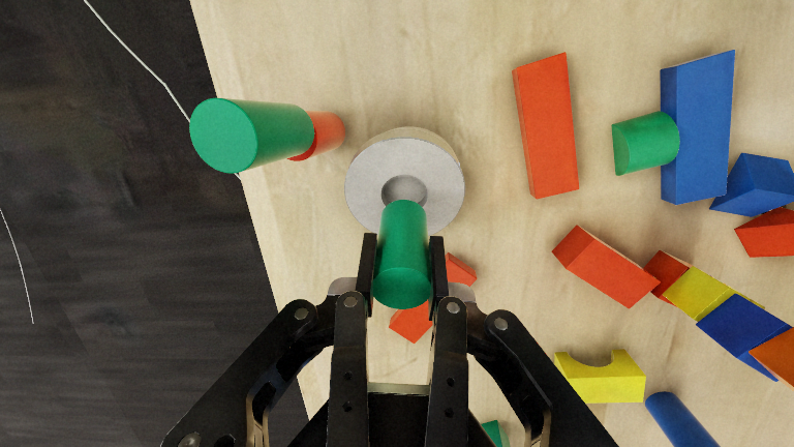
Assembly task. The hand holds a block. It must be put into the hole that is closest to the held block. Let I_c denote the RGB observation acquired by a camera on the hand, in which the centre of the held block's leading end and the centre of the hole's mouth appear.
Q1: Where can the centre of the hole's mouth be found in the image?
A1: (404, 195)

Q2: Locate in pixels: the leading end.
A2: (403, 218)

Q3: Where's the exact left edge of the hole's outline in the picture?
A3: (381, 195)

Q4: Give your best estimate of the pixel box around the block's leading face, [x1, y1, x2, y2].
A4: [380, 199, 426, 236]

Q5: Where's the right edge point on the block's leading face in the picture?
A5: (426, 219)

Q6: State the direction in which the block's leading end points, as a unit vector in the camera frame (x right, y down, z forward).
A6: [0.04, -0.58, 0.81]

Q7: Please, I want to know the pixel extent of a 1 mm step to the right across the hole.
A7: 1.5

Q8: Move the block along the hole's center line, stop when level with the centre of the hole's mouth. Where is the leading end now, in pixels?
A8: (404, 200)

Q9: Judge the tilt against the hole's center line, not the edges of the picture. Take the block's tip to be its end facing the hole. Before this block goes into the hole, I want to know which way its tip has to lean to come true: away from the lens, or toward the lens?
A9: Toward the lens

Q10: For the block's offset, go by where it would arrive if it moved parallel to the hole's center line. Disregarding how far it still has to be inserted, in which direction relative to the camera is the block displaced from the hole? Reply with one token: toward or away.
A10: away

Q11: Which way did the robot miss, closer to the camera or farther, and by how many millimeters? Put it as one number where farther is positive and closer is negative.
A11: +4.0 mm
